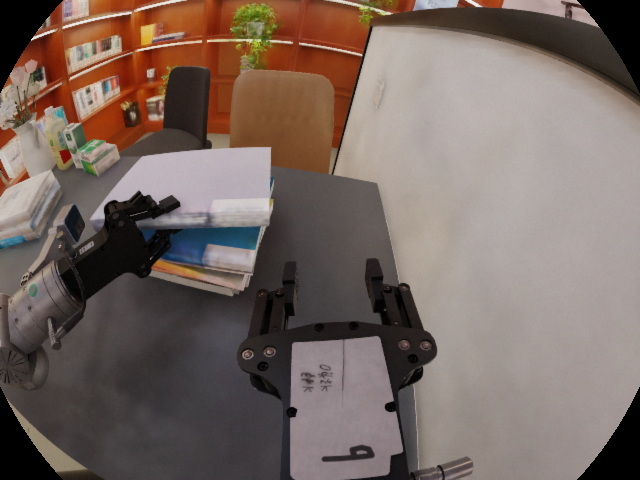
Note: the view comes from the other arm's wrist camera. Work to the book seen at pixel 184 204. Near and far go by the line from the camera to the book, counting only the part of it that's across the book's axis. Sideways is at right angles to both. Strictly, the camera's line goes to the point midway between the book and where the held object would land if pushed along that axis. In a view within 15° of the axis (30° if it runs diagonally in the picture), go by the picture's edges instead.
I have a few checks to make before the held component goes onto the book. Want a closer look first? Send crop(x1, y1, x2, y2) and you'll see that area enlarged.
crop(50, 80, 340, 370)
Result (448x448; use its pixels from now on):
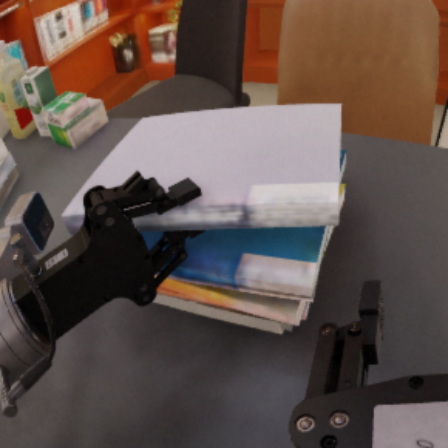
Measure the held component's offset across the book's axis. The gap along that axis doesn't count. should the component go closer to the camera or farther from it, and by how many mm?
closer to the camera, 8 mm
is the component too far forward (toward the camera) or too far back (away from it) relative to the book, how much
too far back, 8 mm
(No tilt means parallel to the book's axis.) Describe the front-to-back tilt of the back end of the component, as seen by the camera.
Leaning away from the camera
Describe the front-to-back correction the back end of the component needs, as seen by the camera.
Leaning toward the camera
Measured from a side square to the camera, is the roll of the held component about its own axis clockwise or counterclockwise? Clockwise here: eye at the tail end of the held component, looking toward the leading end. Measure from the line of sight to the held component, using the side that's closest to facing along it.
Clockwise
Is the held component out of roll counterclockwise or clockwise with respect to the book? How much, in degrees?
Counterclockwise, 9.1°
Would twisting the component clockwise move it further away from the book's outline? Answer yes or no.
No
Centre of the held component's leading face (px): (214, 167)
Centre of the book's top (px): (207, 192)
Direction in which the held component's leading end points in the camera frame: [-0.11, 0.73, 0.68]
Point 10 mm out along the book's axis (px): (205, 183)
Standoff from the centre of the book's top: 17 mm
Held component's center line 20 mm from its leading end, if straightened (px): (210, 149)
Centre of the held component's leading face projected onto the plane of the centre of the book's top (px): (218, 182)
